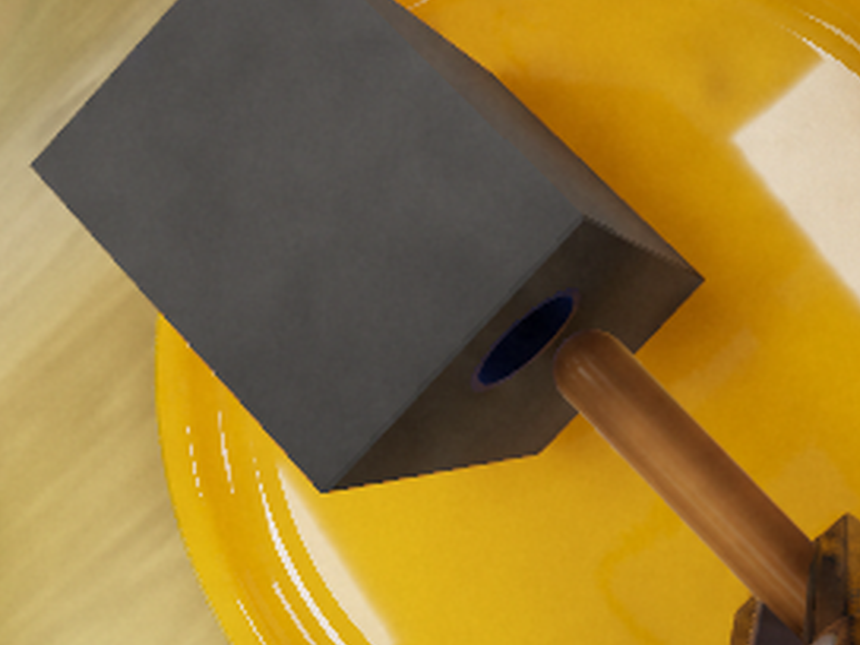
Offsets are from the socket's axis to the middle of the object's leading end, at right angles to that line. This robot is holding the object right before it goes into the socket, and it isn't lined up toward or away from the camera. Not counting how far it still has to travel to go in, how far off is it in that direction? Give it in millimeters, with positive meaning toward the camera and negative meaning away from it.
-5.0 mm
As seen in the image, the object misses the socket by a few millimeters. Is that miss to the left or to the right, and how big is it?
To the right, 3.5 mm
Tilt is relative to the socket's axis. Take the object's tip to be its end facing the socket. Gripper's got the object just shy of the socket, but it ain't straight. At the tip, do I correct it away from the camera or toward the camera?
Away
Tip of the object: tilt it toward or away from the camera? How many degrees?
Away, 7.7°
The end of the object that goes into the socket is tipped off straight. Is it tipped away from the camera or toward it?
toward
